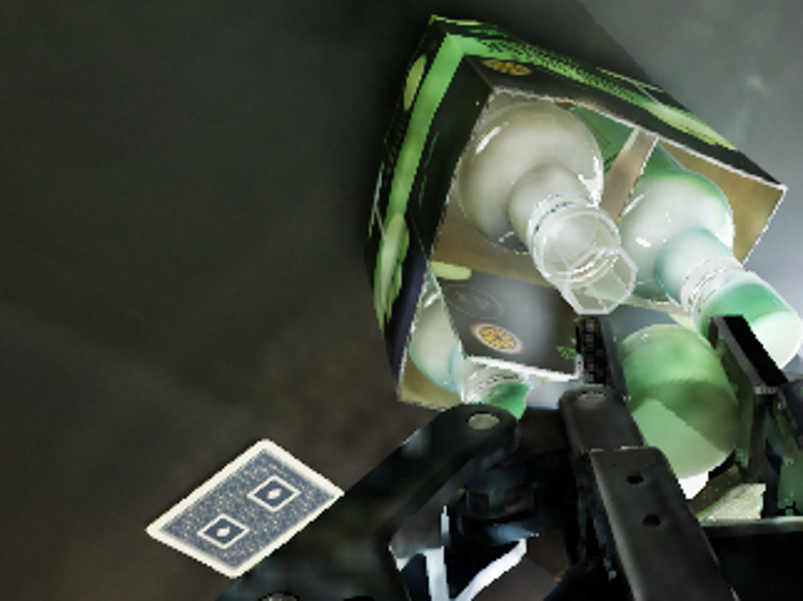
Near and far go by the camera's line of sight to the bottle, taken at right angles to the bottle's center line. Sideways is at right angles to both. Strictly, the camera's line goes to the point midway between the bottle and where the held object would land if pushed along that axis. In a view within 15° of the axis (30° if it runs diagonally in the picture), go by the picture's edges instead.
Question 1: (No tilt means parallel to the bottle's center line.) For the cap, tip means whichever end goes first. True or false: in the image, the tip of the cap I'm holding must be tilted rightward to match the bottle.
False

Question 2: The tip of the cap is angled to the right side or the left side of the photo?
It is angled to the right side.

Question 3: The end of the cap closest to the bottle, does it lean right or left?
It leans right.

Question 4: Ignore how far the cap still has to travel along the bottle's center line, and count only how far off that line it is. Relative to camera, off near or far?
Far

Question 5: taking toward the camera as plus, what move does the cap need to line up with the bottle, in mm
+2.6 mm

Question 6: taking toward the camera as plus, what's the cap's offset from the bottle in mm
-2.6 mm

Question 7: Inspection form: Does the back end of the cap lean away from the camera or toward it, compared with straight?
The back end leans 13° toward the camera.

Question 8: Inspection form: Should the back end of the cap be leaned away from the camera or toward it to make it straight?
The back end should be leaned 13° away from the camera.

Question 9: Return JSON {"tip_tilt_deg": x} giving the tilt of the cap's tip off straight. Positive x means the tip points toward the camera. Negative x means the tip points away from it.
{"tip_tilt_deg": -13}
